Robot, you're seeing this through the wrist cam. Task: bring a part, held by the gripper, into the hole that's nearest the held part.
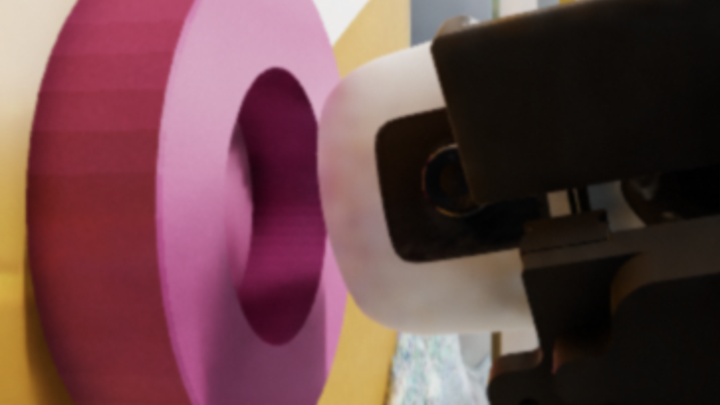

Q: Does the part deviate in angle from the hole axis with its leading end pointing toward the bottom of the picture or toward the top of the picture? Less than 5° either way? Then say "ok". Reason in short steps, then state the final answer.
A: Leading end at [358, 205]
20 mm back along its center line: [440, 190]
If it were straight, that would be at [441, 205]
The difference has a component of 14.9 px toward the top of the picture
At about 4.34 px/mm, that's 14.9 / 4.34 = 3.4 mm
Its back end leans asin(3.4 / 20) = 10° that way, so its leading end points toward the bottom of the picture
=> Down
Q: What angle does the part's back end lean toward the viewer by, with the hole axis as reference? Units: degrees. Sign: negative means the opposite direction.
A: 1
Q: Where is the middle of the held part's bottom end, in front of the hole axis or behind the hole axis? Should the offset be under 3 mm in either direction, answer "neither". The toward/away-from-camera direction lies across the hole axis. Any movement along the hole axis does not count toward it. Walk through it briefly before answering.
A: Leading end at [358, 205], hole at [284, 206]
Gap along the axis ≈ 20.5 mm
Pushed straight in, it lands at [275, 205]
Its miss has a component of 8.5 px toward the viewer
Scale that way ≈ 1.52 px/mm
Offset = 8.5 / 1.52 = 5.6 mm
=> In front
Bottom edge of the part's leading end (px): [377, 322]
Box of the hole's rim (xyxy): [224, 67, 327, 346]
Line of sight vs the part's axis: 73°
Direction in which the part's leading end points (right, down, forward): [-0.97, 0.17, 0.19]
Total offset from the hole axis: 5.6 mm
